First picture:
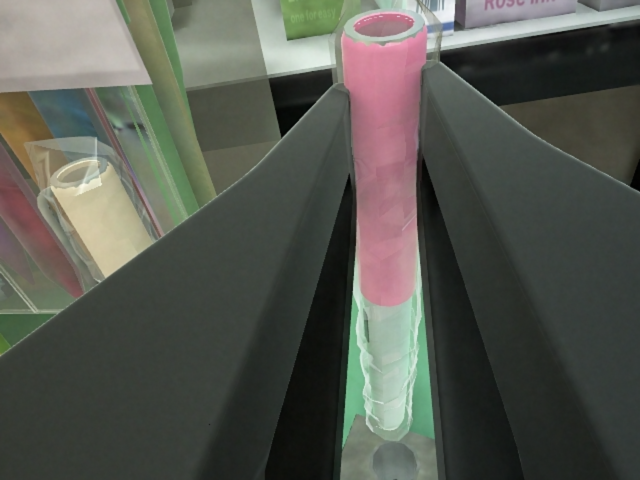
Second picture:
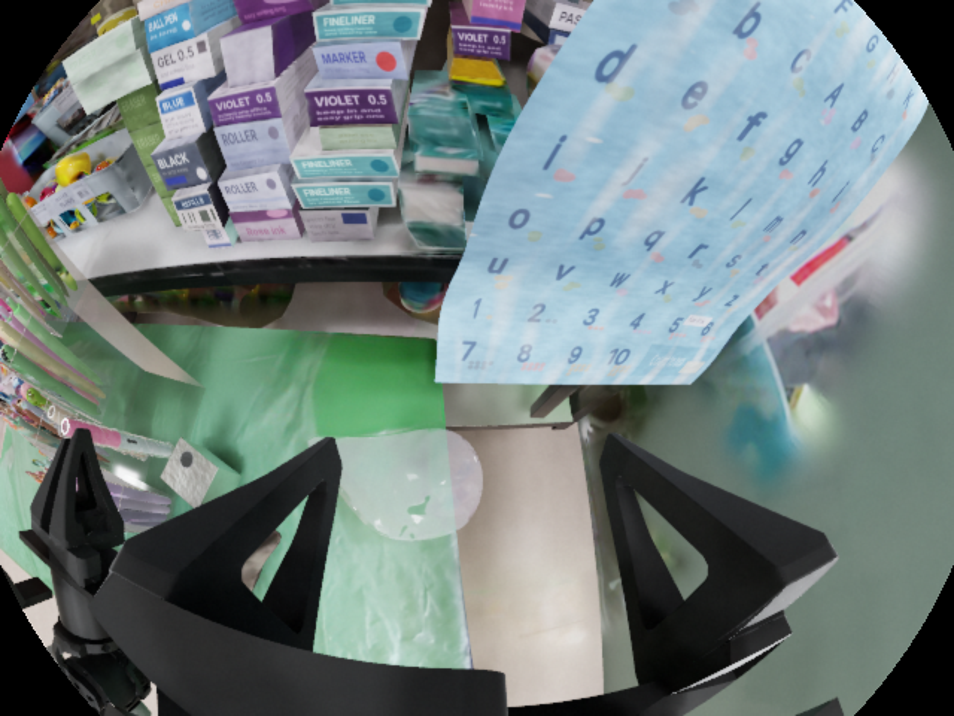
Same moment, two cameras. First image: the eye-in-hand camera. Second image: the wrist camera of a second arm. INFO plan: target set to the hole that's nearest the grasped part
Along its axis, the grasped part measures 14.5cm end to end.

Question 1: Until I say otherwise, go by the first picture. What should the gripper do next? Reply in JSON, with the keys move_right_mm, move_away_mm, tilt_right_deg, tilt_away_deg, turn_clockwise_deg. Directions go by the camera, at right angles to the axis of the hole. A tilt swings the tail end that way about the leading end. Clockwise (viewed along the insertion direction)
{"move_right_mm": 0.5, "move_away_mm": -1.8, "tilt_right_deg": -2, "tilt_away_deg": 7, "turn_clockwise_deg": 0}
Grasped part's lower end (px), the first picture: (389, 418)
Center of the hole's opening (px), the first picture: (394, 463)
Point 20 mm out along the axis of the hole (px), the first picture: (392, 439)
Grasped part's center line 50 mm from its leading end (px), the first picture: (388, 348)
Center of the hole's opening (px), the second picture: (186, 459)
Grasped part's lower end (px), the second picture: (169, 450)
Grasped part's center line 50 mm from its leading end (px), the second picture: (138, 444)
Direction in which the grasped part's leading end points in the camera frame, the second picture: [-0.18, 0.32, 0.93]
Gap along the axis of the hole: 32 mm
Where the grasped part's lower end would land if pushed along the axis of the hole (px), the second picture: (186, 457)
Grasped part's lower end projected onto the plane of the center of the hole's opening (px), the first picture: (392, 458)
